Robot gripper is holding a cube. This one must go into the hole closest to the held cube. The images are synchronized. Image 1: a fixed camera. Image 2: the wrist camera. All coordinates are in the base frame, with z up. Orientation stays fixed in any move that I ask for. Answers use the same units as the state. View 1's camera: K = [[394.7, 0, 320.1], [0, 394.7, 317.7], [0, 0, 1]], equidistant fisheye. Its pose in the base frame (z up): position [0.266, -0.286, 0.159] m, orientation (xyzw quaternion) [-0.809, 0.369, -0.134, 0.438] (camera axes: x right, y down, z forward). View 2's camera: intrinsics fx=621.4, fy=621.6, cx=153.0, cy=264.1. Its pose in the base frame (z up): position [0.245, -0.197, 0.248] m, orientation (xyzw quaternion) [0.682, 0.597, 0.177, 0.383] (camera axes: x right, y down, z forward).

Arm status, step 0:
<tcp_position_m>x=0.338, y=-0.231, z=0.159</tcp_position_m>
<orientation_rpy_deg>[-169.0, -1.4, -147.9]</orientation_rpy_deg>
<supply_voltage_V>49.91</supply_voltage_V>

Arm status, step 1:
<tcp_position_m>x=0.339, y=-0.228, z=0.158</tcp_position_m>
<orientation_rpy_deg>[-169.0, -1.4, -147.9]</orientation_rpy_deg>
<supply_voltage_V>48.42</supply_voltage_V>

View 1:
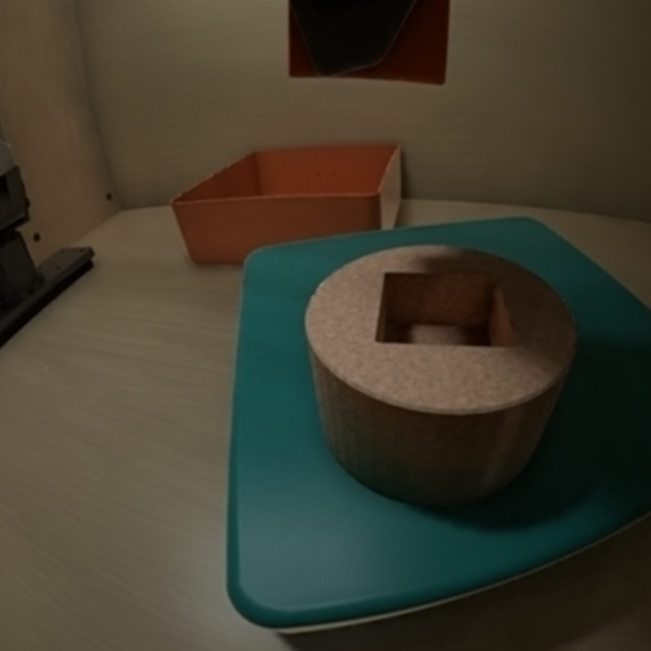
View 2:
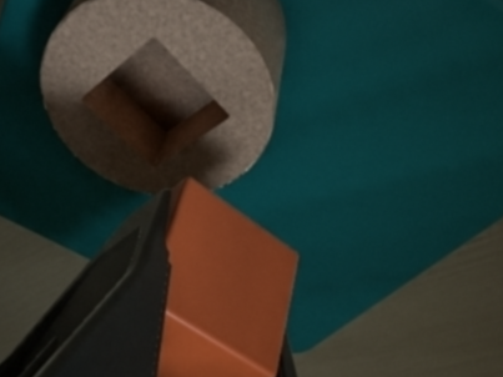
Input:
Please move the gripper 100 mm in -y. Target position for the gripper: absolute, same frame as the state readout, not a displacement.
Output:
x=0.339, y=-0.328, z=0.158

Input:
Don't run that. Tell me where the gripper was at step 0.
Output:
x=0.338, y=-0.231, z=0.159

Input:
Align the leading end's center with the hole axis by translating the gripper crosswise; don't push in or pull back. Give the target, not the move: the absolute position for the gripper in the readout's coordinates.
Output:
x=0.337, y=-0.250, z=0.158
